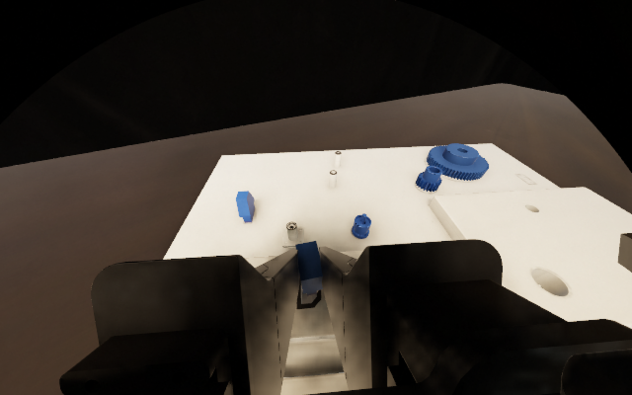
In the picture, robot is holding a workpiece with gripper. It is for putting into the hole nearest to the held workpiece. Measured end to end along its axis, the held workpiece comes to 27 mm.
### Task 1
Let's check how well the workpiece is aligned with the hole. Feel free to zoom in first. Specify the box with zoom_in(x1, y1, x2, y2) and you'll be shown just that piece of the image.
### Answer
zoom_in(270, 240, 370, 340)
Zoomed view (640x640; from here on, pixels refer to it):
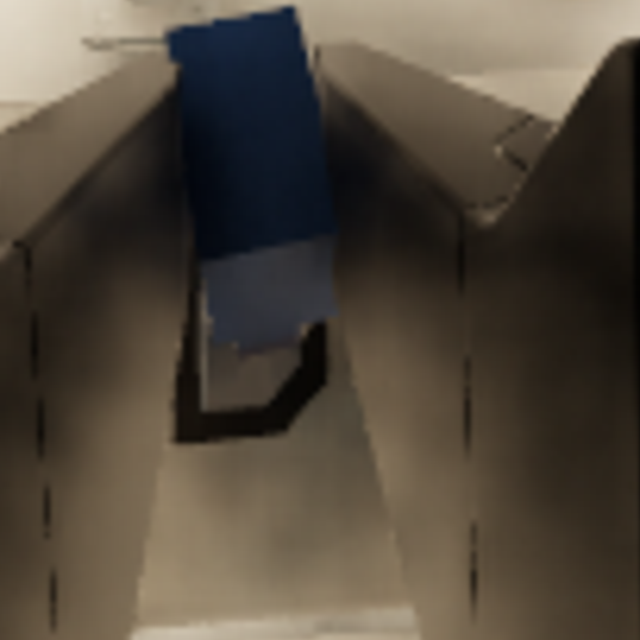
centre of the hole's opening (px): (247, 306)
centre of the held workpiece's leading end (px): (263, 262)
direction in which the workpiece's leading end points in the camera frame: [0.02, 0.73, 0.68]
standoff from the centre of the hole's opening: 6.4 mm
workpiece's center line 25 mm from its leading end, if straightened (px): (254, 139)
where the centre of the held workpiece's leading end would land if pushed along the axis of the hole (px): (265, 287)
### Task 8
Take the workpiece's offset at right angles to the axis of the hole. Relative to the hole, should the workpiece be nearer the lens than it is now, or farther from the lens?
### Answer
Nearer
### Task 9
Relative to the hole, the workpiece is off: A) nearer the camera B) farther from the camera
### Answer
B
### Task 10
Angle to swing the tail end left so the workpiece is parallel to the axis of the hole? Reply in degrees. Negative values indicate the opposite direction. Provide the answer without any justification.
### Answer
0
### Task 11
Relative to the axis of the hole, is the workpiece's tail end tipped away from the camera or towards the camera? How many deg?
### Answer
away, 1°
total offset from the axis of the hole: 2.5 mm
